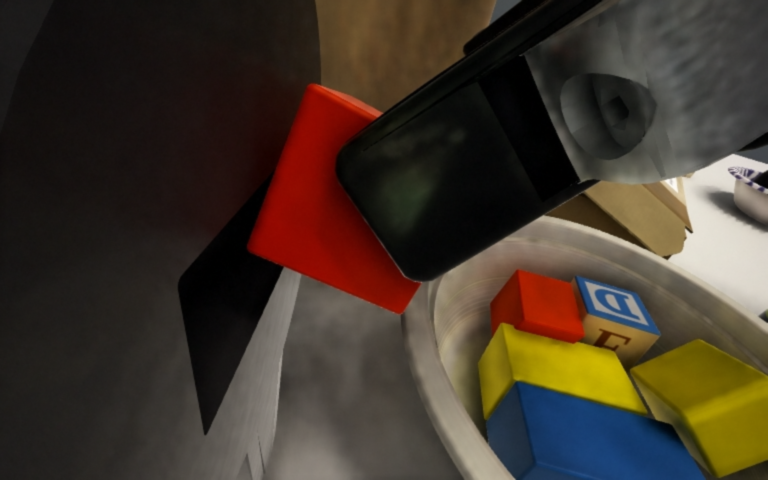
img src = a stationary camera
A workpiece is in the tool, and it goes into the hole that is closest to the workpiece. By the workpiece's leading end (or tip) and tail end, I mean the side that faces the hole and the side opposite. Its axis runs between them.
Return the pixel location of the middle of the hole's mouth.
[270, 241]

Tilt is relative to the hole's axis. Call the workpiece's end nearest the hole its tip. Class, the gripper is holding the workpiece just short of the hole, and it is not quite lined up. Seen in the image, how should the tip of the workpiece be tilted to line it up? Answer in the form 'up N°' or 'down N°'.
down 15°

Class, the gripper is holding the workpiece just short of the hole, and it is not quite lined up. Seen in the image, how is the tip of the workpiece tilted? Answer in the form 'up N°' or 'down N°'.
up 15°

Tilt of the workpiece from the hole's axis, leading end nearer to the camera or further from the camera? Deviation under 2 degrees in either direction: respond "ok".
nearer

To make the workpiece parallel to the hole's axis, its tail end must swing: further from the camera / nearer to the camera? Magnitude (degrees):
nearer, 4 degrees

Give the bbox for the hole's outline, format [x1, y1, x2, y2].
[176, 131, 307, 438]

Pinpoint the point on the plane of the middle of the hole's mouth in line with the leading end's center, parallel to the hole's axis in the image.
[293, 145]

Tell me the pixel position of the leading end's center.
[312, 148]

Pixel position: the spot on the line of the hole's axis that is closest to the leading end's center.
[291, 245]

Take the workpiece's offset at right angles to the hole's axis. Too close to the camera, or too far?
Too far.

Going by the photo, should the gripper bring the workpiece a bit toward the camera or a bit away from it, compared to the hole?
A bit toward the camera, 7.8 mm.

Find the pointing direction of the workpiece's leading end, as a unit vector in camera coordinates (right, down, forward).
[-0.89, -0.41, -0.18]

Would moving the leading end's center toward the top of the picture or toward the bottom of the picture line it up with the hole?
down

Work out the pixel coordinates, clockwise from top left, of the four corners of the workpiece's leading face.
[307, 80], [348, 94], [314, 175], [243, 252]

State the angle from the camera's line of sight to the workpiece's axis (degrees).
83 degrees

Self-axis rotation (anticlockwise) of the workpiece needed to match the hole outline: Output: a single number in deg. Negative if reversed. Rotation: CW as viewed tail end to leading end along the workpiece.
+9

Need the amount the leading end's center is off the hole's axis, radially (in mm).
22.5 mm
